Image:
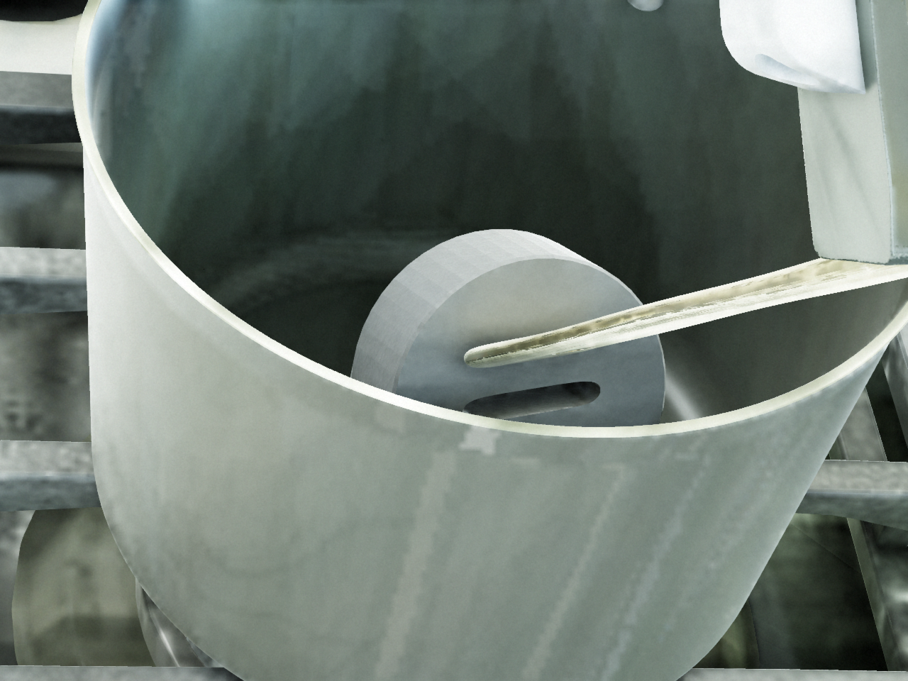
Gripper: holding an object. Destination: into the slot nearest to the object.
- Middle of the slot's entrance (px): (531, 401)
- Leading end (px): (526, 350)
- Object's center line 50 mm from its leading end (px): (633, 317)
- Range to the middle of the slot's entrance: 51.3 cm
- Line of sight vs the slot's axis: 29.2°
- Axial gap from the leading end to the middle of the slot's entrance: 0.3 cm
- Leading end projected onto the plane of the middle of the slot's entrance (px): (520, 345)
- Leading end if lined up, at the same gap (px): (538, 406)
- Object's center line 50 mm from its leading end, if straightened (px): (638, 425)
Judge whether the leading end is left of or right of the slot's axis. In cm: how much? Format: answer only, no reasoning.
Left, 0.3 cm
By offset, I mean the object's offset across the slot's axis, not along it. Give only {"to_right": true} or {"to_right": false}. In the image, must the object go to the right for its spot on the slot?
{"to_right": true}
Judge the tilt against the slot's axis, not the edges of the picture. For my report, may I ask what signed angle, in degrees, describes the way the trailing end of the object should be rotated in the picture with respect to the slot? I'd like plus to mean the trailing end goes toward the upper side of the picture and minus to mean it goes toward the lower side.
-22.1°
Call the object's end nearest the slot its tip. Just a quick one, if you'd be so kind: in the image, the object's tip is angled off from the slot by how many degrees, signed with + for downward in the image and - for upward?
+22.1°
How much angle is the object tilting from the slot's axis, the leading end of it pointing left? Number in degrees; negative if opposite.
0.4
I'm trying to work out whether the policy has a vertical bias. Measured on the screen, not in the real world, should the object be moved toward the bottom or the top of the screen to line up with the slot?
Bottom
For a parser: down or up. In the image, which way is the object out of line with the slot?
up
